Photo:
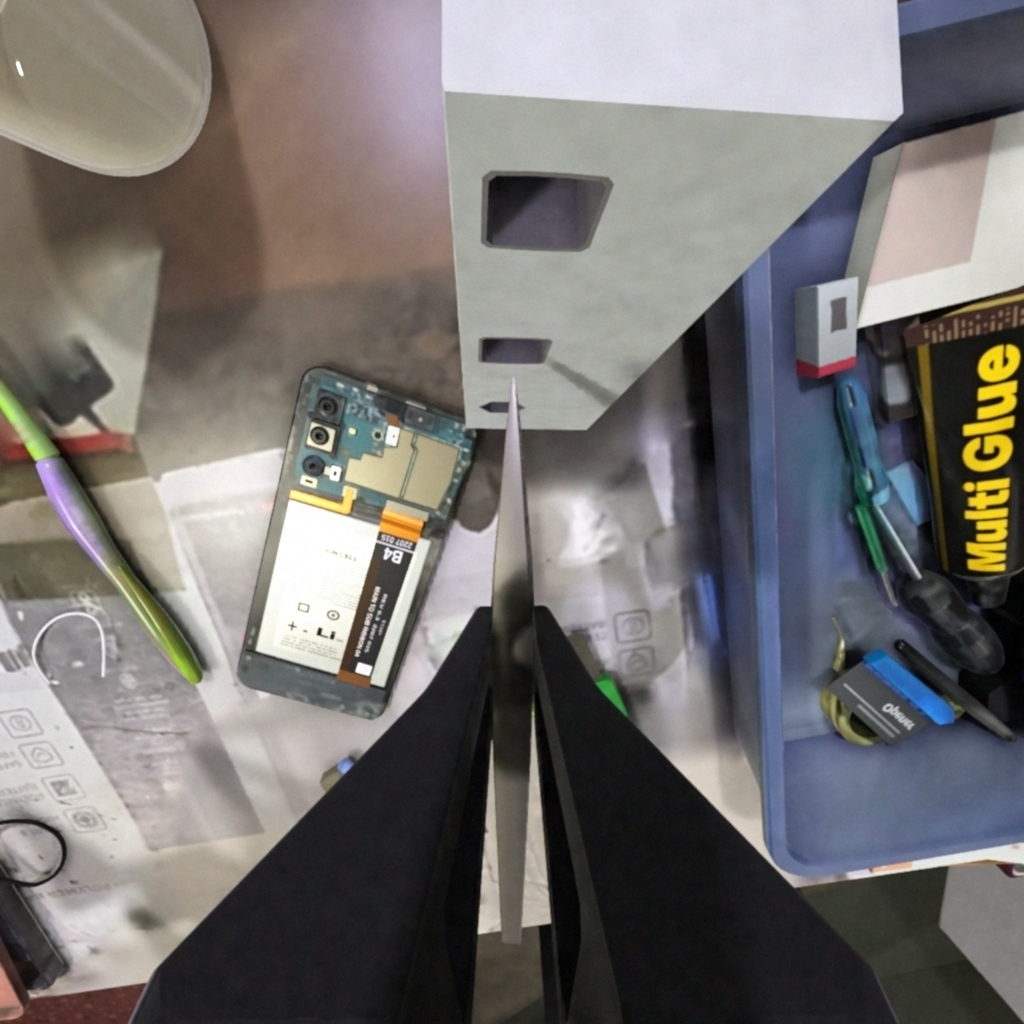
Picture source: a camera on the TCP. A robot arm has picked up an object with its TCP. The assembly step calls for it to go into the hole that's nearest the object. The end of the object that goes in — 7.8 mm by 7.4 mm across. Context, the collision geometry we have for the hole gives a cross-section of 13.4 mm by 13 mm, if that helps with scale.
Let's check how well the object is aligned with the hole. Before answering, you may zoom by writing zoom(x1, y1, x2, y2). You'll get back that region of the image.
zoom(370, 270, 650, 550)
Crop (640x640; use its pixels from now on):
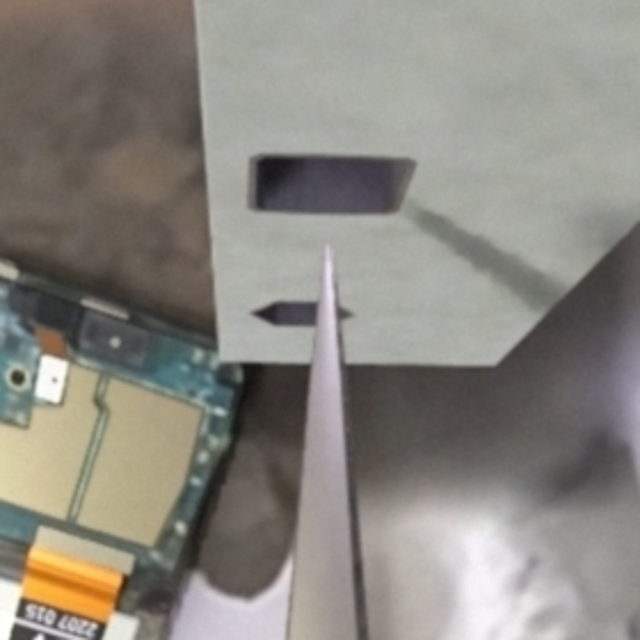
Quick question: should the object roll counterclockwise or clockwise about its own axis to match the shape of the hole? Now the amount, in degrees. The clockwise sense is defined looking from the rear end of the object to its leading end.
clockwise, 11.7 degrees
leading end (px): (329, 245)
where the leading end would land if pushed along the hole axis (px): (329, 165)
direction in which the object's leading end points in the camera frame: [0.00, -0.99, -0.17]
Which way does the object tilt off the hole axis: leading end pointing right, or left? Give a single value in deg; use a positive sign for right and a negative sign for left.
0.5
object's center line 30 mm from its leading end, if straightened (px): (330, 586)
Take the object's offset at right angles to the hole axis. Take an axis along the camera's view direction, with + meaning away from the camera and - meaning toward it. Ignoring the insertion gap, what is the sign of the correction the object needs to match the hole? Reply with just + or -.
+
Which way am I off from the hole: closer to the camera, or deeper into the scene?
Closer to the camera.
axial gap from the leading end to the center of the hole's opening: 7 mm
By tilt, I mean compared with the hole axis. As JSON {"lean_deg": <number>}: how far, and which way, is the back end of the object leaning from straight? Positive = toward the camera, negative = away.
{"lean_deg": -13.2}
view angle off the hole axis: 68.3 degrees
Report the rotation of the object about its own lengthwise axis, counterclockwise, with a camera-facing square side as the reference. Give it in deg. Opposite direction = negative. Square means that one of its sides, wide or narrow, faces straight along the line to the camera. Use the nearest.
7.1
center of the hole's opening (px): (328, 186)
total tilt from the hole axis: 13.2 degrees
